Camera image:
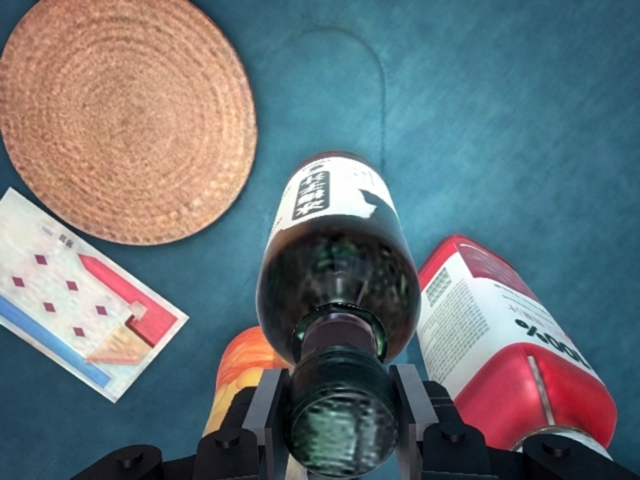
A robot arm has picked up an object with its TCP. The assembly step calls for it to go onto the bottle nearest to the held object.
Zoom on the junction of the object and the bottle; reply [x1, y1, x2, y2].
[240, 270, 450, 480]
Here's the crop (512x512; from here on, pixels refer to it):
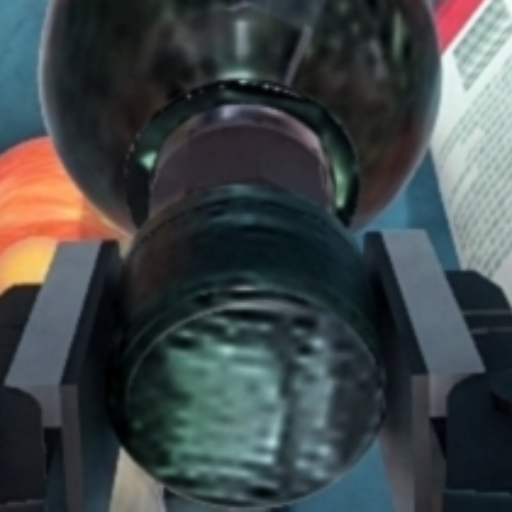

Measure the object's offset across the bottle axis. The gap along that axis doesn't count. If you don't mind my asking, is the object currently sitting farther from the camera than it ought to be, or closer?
closer

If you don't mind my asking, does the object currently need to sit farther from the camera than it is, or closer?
farther
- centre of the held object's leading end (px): (242,293)
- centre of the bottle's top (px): (243,260)
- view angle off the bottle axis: 34.6°
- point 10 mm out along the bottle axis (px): (244,311)
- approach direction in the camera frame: [0.02, -0.34, 0.94]
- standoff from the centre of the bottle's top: 11.0 mm
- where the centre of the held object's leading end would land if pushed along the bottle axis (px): (241,238)
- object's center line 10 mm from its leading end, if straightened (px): (244,350)
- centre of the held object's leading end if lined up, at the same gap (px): (244,316)
